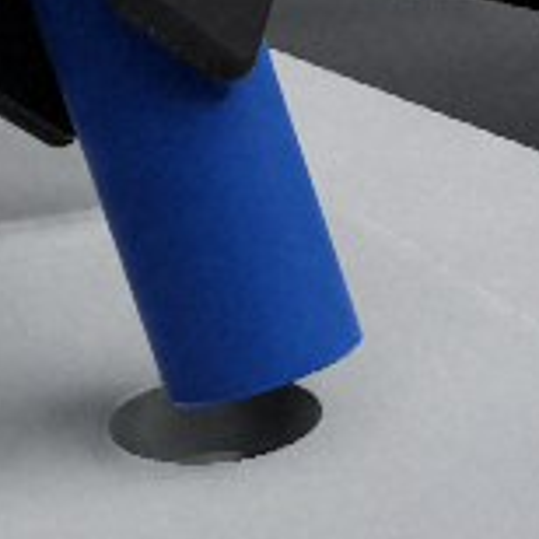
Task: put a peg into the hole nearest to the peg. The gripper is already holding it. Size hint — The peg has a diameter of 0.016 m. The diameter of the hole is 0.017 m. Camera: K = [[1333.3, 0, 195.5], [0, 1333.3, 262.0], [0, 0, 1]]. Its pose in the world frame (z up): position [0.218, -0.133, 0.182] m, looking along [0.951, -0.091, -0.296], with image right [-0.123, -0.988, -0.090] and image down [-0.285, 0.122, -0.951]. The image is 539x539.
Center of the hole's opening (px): [214, 414]
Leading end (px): [267, 372]
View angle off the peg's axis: 80 degrees
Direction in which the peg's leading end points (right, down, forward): [0.32, 0.94, 0.08]
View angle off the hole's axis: 66 degrees
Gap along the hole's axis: 4 mm
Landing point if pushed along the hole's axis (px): [271, 424]
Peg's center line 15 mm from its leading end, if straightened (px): [252, 186]

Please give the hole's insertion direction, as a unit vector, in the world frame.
[0.00, 0.00, -1.00]

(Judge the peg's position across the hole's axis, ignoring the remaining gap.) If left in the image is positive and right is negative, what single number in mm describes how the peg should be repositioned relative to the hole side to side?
+4 mm

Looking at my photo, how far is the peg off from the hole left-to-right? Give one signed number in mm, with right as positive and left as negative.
+4 mm

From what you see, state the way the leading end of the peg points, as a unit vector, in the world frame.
[-0.23, -0.21, -0.95]

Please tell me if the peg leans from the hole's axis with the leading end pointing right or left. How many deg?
14 degrees right

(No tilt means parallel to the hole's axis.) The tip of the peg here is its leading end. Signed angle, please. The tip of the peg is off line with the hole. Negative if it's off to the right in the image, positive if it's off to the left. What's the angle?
-14°

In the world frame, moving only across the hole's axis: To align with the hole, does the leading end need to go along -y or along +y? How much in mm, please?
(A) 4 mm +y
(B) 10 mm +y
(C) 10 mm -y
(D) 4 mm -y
A

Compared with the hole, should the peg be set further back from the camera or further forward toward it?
Further back

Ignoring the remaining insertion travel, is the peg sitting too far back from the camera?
No.

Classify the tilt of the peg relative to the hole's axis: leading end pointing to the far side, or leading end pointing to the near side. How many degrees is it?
12 degrees to the near side
